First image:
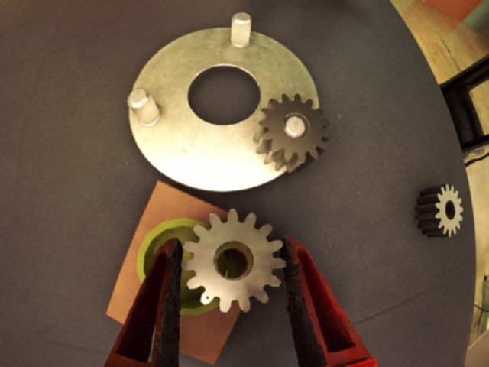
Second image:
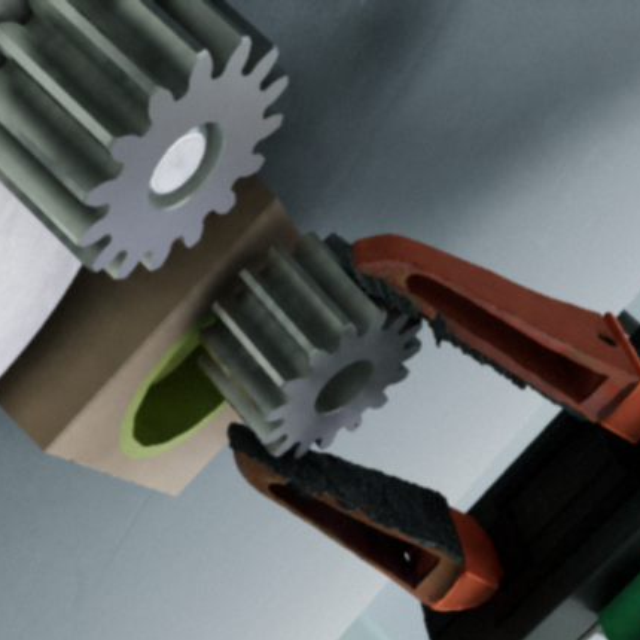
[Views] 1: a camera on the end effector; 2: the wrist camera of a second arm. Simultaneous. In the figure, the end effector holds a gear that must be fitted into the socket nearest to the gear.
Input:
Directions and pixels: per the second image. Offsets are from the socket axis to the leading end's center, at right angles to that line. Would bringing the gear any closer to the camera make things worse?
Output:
Yes
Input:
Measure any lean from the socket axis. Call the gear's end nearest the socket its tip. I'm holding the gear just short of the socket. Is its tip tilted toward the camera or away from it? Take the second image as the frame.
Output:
Away from the camera.
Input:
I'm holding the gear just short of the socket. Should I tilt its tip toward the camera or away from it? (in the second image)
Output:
Toward the camera.
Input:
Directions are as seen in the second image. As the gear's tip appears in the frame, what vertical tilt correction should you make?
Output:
Tip tilted down
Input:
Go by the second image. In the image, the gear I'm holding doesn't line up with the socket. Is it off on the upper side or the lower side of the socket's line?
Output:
upper
